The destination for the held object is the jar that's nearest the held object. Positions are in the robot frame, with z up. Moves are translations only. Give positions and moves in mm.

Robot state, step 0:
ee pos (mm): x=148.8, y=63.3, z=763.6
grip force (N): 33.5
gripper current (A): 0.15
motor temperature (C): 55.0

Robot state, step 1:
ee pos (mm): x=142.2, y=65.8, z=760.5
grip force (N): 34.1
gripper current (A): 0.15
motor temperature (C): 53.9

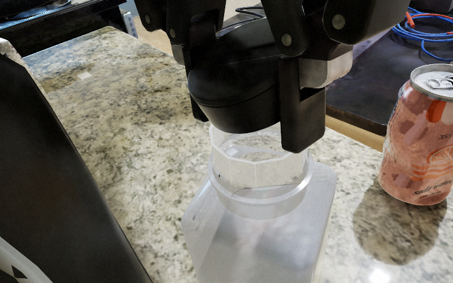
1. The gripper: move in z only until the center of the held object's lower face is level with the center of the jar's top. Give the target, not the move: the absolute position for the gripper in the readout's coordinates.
x=142.2, y=65.8, z=744.1
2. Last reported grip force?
34.1 N
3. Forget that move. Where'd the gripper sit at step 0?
x=148.8, y=63.3, z=763.6
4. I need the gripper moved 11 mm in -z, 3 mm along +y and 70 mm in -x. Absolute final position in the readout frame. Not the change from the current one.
x=72.2, y=68.8, z=749.5
